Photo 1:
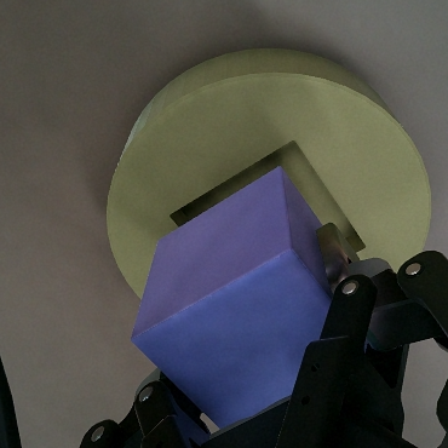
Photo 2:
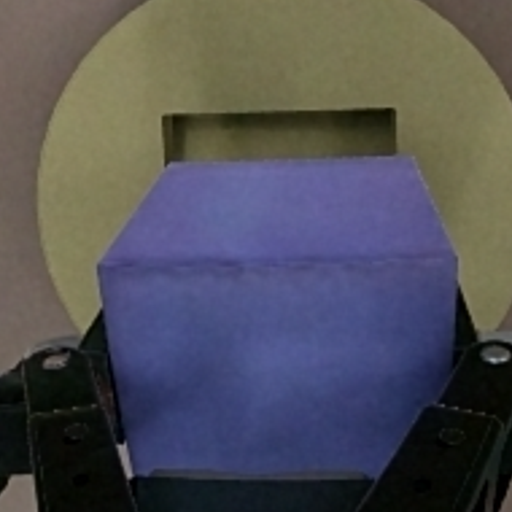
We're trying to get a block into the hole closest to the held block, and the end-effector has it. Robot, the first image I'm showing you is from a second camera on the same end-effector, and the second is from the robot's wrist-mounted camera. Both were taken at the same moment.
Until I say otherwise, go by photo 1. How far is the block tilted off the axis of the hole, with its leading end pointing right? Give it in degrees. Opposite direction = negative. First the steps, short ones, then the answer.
Leading end at (259, 257)
50 mm back along its center line: (262, 337)
If it were straight, that would be at (265, 343)
The difference has a component of 3.1 px left
At about 2.95 px/mm, that's 3.1 / 2.95 = 1.1 mm
Its rear end leans asin(1.1 / 50) = 1° that way, so its leading end points right
=> 1
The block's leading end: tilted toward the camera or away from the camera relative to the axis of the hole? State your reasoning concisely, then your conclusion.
Leading end at (259, 257)
50 mm back along its center line: (262, 337)
If it were straight, that would be at (265, 343)
The difference has a component of 6.1 px toward the camera
At about 2.16 px/mm, that's 6.1 / 2.16 = 2.8 mm
Its rear end leans asin(2.8 / 50) = 3° that way, so its leading end points away from the camera
=> Away
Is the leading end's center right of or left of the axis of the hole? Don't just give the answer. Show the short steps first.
Leading end at (259, 257), hole at (270, 231)
Gap along the axis ≈ 22.4 mm
Pushed straight in, it lands at (256, 228)
Its miss has a component of 13.1 px left
Scale that way ≈ 2.19 px/mm
Offset = 13.1 / 2.19 = 6.0 mm
=> Left
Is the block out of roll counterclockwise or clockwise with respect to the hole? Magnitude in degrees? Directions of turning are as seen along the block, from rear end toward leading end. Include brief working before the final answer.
Across its leading end, its midline runs from (201, 290) to (320, 221)
Matched to the hole, that would run from (200, 289) to (321, 222)
So it's rolled about 1° counterclockwise
=> Counterclockwise, 1 deg
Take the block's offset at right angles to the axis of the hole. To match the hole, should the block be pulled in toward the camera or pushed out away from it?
Pushed out
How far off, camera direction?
2.7 mm too close to the camera.
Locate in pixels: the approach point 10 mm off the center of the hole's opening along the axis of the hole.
(271, 244)
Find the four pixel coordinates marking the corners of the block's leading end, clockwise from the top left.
(156, 239), (280, 164), (357, 273), (241, 335)
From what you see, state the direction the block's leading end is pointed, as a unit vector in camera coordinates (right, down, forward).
[-0.01, -0.46, 0.89]
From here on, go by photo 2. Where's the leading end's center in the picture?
(294, 272)
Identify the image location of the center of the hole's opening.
(282, 226)
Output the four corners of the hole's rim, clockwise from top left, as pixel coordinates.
(161, 114), (396, 107), (395, 327), (177, 329)
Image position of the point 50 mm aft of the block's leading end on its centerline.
(284, 382)
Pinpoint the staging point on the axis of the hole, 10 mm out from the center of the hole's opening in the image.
(280, 238)
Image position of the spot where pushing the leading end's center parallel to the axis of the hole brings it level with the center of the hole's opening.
(296, 243)
